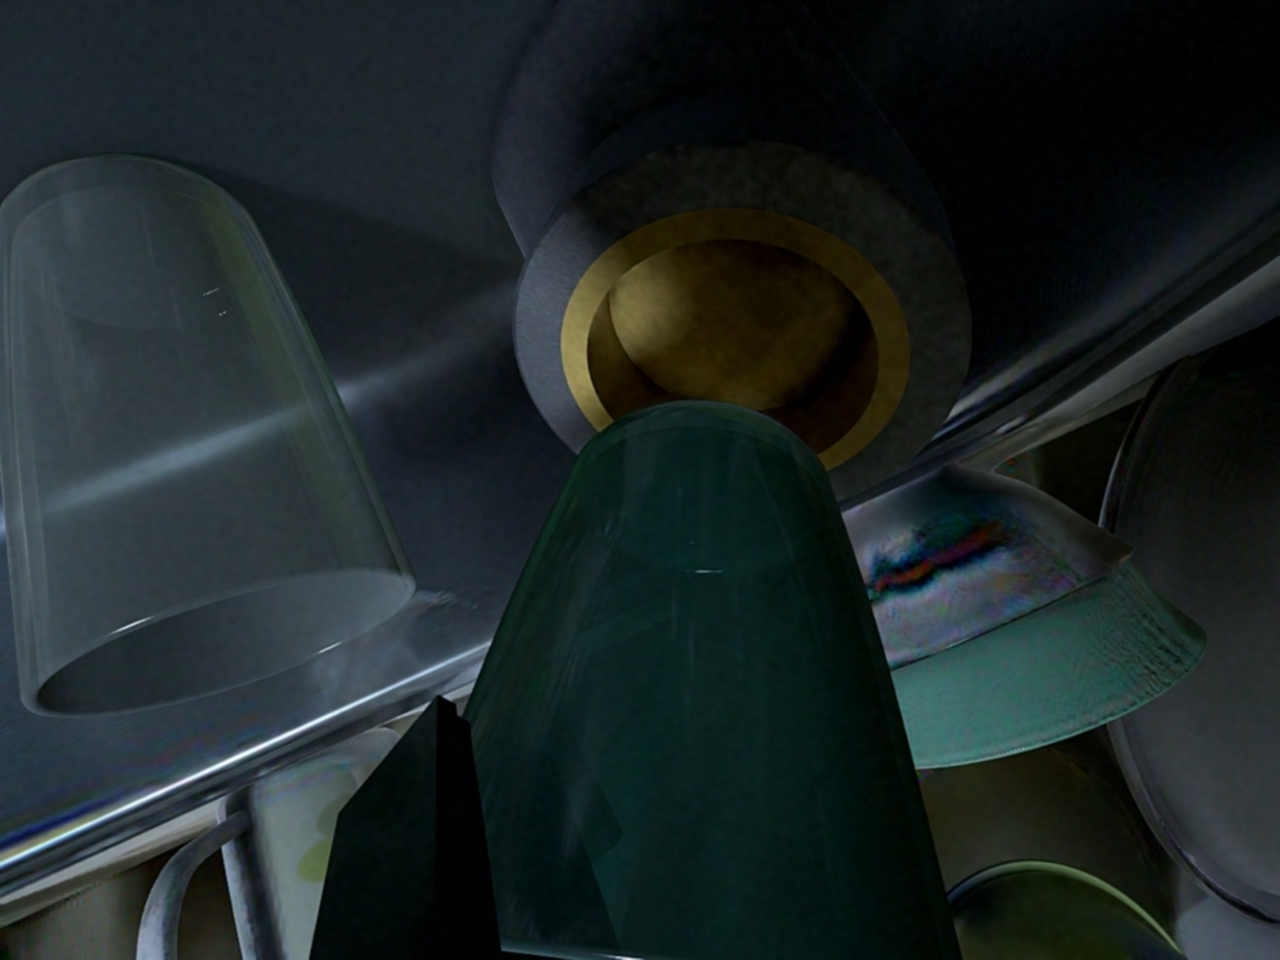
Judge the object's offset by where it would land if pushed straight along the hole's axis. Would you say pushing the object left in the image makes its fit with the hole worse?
Yes
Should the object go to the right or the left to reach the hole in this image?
The right
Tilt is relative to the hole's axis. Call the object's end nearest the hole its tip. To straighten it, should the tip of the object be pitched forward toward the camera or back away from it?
The tip should be pitched back away from the camera.
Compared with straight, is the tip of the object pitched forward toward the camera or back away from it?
The tip is pitched forward toward the camera.
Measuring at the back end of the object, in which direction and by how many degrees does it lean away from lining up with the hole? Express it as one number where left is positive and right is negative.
-4°
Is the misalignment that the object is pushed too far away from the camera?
Yes
